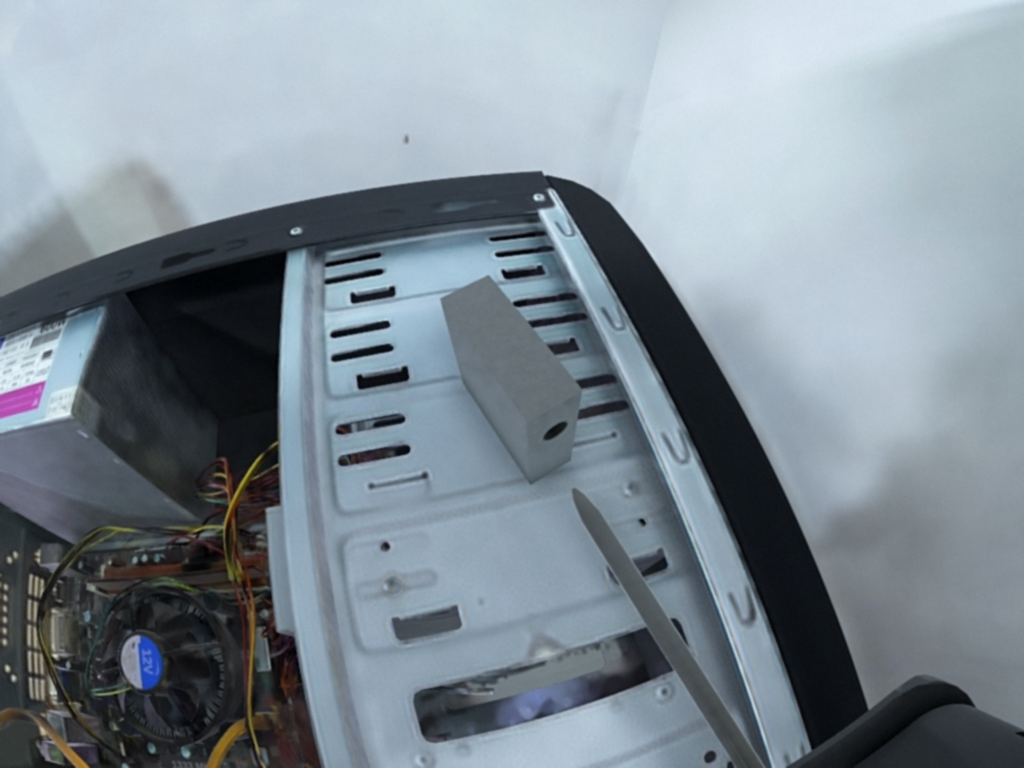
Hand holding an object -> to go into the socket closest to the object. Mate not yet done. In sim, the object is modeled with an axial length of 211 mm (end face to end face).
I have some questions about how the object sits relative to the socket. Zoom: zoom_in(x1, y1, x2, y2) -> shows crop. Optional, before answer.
zoom_in(470, 370, 660, 560)
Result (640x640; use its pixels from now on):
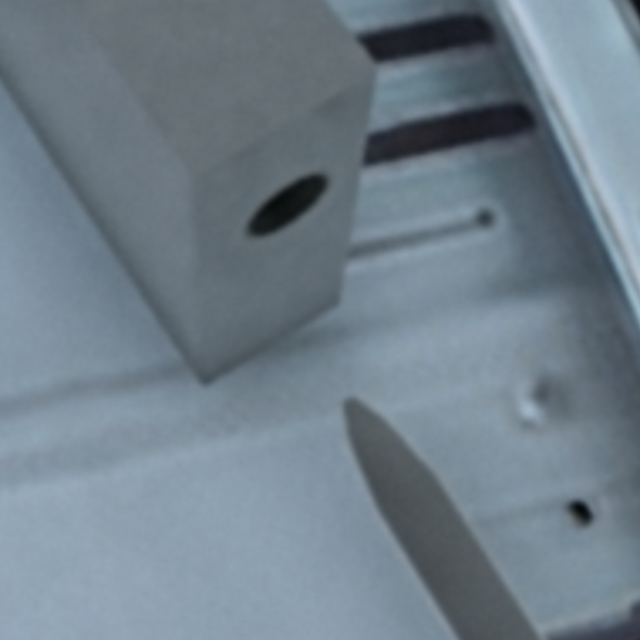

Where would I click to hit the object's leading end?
(348, 401)

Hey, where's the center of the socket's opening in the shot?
(287, 206)

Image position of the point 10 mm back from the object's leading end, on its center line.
(414, 506)

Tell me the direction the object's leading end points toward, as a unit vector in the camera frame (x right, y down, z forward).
[-0.43, -0.67, 0.61]

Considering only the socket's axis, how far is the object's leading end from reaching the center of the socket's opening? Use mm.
14.4 mm

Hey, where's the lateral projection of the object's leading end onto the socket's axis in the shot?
(395, 353)

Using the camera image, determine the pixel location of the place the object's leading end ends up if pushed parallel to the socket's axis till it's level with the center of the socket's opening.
(246, 256)

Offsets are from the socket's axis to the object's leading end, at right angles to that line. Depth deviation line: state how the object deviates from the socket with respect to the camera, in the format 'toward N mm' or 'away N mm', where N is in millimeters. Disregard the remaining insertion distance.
away 4.0 mm

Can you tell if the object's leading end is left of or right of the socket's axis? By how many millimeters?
4.9 mm left

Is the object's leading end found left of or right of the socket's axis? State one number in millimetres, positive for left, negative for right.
4.9

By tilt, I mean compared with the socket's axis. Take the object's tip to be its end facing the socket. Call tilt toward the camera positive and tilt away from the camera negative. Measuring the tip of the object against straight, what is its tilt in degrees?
-10°
